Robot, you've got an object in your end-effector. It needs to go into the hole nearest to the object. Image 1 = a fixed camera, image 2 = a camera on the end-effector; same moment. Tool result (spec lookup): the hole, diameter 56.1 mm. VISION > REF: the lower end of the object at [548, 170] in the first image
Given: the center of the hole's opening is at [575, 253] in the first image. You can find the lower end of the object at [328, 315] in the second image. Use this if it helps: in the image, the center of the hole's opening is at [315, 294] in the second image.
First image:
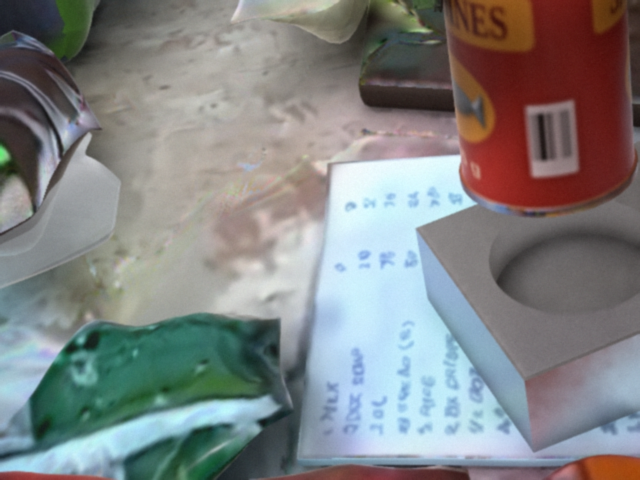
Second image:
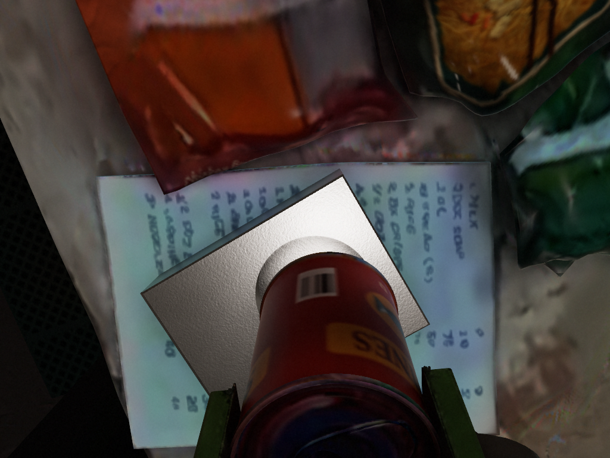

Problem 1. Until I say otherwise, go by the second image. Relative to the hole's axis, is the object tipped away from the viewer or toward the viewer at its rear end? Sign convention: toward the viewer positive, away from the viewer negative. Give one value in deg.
-8
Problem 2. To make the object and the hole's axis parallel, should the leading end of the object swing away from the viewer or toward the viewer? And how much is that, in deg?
Away, 8°
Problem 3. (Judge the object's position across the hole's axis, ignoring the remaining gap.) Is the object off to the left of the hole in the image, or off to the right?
It's off to the right.
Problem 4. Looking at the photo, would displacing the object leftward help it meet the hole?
Yes
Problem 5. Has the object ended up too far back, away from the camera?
No
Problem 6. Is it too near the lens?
Yes
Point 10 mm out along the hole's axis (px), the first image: [573, 230]
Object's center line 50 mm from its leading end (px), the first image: [536, 24]
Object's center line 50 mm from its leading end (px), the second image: [332, 390]
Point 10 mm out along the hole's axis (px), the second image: [314, 301]
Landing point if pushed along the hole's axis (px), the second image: [326, 287]
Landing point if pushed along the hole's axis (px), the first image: [557, 261]
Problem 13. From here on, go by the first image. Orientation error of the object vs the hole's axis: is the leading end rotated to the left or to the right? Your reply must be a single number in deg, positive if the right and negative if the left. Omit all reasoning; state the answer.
-1
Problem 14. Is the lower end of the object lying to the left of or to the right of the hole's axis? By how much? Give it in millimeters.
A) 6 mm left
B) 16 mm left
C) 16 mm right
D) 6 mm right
A
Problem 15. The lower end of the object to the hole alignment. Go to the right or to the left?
Right
